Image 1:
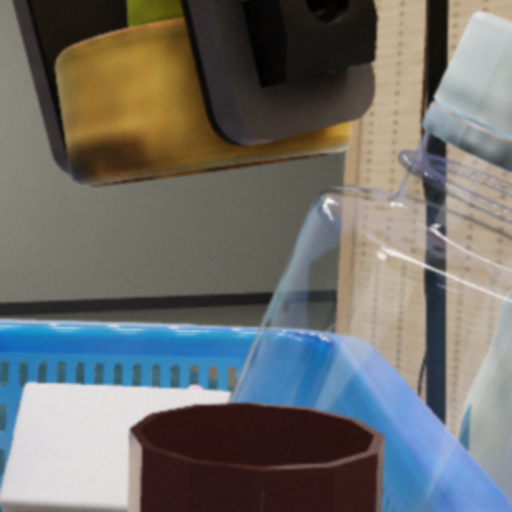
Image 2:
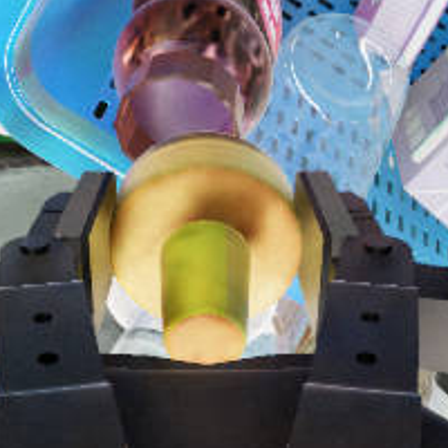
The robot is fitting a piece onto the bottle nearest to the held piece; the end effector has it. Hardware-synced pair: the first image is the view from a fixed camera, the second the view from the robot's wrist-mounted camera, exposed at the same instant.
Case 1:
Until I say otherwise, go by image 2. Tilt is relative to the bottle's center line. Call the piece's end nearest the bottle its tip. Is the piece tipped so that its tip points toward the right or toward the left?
Its tip points toward the left.
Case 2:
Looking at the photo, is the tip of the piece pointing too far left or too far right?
It's pointing too far left.
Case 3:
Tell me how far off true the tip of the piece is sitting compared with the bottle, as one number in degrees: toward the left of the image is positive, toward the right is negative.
4°
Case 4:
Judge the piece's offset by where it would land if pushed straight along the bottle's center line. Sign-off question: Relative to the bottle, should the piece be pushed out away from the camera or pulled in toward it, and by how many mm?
Out away from the camera, 3.0 mm
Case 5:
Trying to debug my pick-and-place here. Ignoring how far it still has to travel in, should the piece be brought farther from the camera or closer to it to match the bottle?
Farther
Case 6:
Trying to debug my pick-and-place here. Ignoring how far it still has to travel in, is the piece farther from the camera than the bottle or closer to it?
Closer
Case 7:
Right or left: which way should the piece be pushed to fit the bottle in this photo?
It should be pushed to the left.
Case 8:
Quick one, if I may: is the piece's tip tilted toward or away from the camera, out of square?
Away
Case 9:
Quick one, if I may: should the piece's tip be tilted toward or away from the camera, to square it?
Toward
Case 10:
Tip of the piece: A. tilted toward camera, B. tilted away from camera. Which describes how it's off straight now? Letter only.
B
